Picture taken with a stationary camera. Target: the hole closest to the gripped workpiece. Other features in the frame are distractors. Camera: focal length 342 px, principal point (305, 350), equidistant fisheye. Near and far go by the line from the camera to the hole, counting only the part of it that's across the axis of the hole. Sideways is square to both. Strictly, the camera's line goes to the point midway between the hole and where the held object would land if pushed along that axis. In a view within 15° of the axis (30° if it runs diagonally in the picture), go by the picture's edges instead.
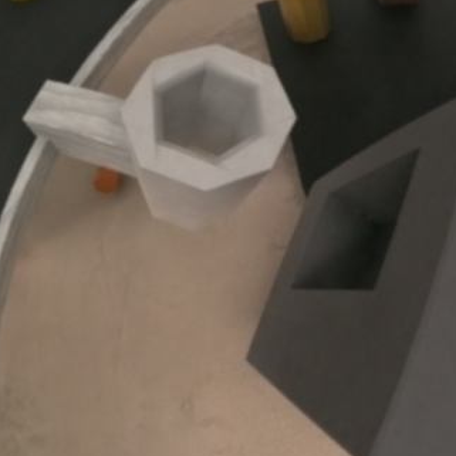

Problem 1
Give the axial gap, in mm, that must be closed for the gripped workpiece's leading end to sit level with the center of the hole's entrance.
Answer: 24.6 mm
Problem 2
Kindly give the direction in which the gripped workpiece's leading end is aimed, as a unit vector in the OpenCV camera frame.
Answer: [0.86, 0.30, 0.41]
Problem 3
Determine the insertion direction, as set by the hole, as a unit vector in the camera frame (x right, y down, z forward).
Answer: [0.86, 0.31, 0.40]
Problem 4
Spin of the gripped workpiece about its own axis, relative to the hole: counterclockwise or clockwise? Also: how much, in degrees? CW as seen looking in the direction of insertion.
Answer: 1° clockwise
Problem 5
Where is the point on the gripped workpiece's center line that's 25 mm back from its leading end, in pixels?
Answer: (161, 136)
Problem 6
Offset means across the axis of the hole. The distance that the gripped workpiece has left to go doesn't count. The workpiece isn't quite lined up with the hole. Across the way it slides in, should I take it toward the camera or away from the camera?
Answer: toward
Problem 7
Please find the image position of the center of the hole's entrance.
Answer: (344, 228)
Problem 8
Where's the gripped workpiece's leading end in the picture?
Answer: (256, 175)
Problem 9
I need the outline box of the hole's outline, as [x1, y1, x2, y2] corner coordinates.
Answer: [290, 146, 421, 290]
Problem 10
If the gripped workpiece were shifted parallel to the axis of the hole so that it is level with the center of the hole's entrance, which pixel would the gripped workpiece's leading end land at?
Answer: (343, 218)
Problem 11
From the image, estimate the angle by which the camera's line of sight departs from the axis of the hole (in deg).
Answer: 69
